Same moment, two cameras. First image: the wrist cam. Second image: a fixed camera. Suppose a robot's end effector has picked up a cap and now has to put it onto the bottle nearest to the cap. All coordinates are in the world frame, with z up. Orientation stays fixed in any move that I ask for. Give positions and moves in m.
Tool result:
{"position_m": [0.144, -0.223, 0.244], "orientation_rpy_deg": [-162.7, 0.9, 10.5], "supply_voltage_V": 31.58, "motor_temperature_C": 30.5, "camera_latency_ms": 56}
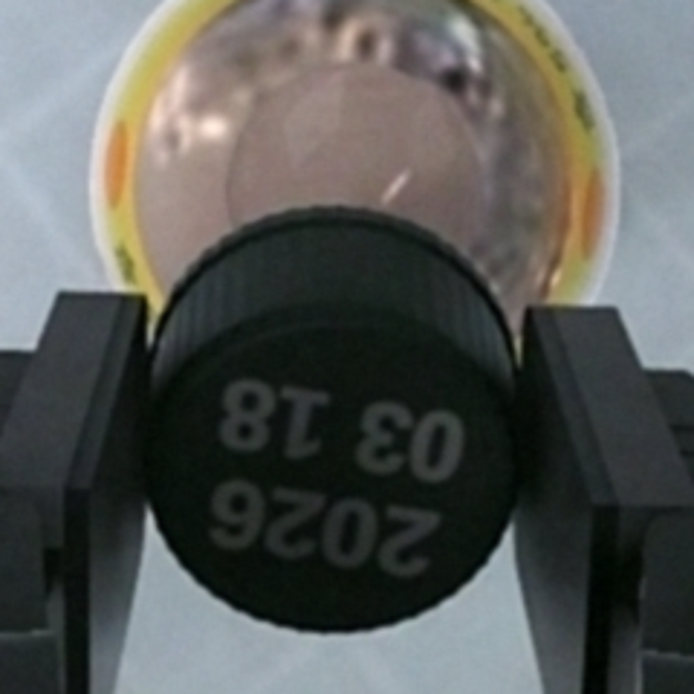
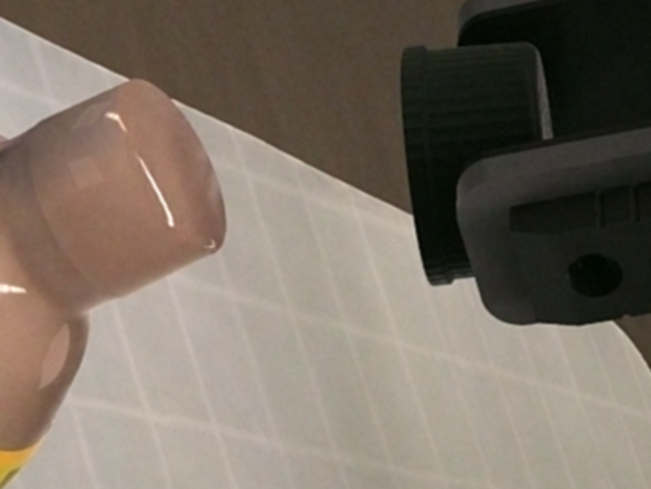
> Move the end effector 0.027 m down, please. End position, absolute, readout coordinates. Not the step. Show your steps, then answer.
Now at [0.144, -0.223, 0.244]
Move by [0.000, 0.000, -0.027]
x: 0.144 + 0.000 = 0.144
y: -0.223 + 0.000 = -0.223
z: 0.244 - 0.027 = 0.217
=> [0.144, -0.223, 0.217]
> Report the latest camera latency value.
56 ms
